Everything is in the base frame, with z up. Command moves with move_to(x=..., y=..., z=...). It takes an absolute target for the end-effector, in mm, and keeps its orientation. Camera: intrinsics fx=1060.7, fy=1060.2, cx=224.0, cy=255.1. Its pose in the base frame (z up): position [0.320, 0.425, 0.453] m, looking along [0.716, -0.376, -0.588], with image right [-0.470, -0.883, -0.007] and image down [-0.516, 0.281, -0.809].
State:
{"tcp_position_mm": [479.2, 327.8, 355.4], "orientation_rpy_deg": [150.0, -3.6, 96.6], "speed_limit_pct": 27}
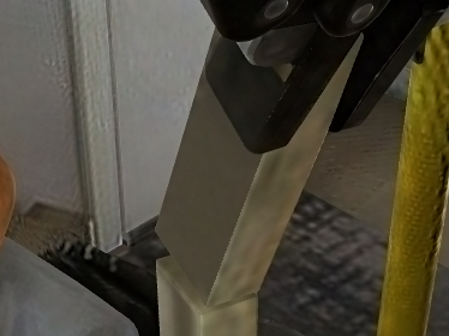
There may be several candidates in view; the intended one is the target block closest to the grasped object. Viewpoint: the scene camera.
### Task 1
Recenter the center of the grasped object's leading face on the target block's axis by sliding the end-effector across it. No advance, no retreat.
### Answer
move_to(x=479.2, y=328.0, z=355.4)
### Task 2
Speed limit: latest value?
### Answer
27%
